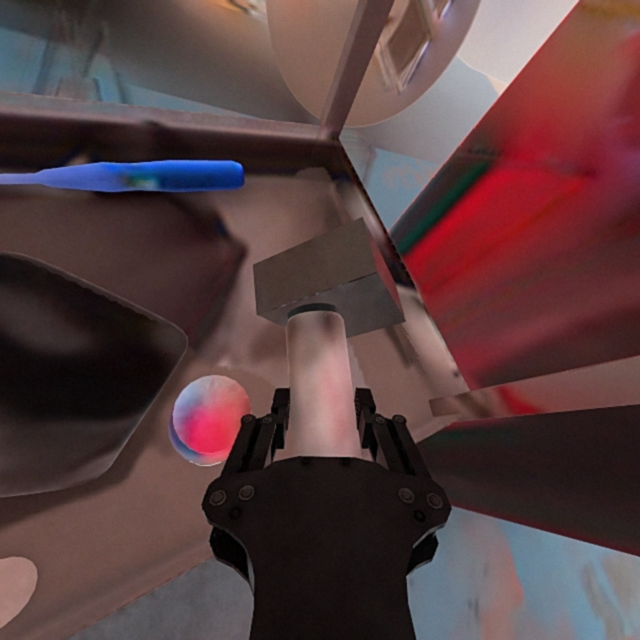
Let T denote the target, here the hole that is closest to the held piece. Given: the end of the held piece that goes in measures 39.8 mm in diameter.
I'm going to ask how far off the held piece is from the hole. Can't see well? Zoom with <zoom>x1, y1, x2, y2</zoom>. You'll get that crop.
<zoom>140, 220, 440, 520</zoom>
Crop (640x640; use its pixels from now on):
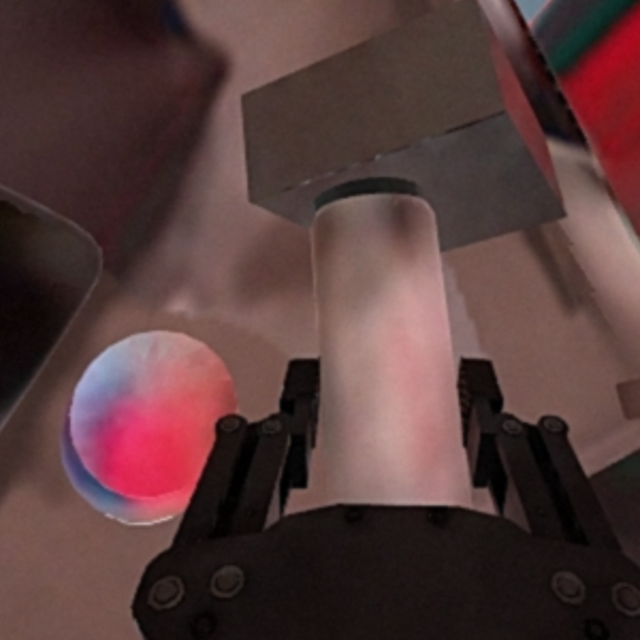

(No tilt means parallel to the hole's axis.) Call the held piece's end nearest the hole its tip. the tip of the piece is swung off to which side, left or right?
right

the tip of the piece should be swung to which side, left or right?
left

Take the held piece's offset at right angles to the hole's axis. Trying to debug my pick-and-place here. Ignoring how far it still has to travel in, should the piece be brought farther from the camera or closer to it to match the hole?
Farther

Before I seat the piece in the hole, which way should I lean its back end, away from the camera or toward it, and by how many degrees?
Toward the camera, by 5 degrees.

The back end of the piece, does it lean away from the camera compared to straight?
Yes
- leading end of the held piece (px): (372, 211)
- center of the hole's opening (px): (367, 201)
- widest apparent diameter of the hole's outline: 111 px
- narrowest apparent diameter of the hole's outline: 43 px
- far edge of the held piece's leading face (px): (374, 227)
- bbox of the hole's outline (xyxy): [312, 177, 422, 222]
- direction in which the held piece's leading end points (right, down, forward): [-0.10, -0.95, 0.28]
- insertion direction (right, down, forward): [-0.15, -0.92, 0.36]
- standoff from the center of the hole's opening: 12.9 mm
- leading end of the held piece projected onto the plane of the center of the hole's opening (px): (366, 175)
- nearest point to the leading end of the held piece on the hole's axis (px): (373, 235)
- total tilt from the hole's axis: 6°
